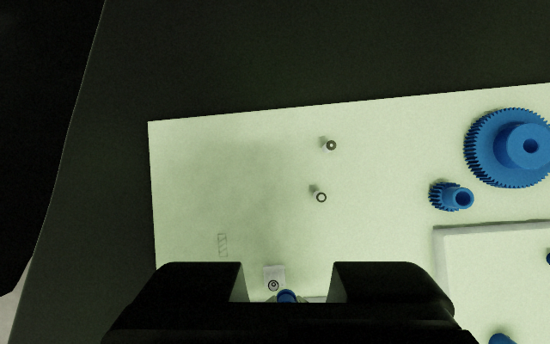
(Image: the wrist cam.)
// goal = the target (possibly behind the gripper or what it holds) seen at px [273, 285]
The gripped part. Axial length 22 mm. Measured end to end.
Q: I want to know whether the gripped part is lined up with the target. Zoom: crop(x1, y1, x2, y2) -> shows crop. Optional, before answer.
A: crop(230, 244, 330, 344)
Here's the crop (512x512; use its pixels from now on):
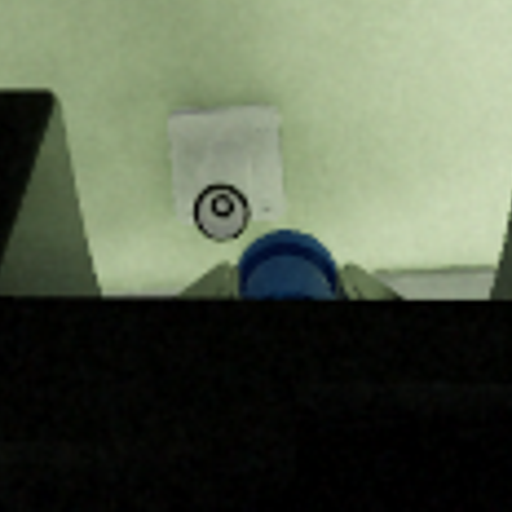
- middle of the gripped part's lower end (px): [287, 283]
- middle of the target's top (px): [221, 214]
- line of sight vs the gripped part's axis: 27°
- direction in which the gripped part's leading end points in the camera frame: [0.04, 0.06, 1.00]
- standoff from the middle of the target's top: 12.4 mm
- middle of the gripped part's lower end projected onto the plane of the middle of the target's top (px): [286, 236]
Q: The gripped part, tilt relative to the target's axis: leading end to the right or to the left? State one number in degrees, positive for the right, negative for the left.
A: 0
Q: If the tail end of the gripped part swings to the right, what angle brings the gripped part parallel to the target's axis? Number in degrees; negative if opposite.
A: 0
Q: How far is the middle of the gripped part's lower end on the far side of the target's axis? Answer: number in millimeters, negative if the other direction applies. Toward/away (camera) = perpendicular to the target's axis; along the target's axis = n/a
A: 2.5
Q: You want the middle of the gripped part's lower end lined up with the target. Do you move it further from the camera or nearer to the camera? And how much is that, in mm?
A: nearer, 2.5 mm
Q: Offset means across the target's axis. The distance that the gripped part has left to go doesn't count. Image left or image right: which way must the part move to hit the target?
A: Image left
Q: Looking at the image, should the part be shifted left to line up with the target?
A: Yes
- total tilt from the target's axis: 2°
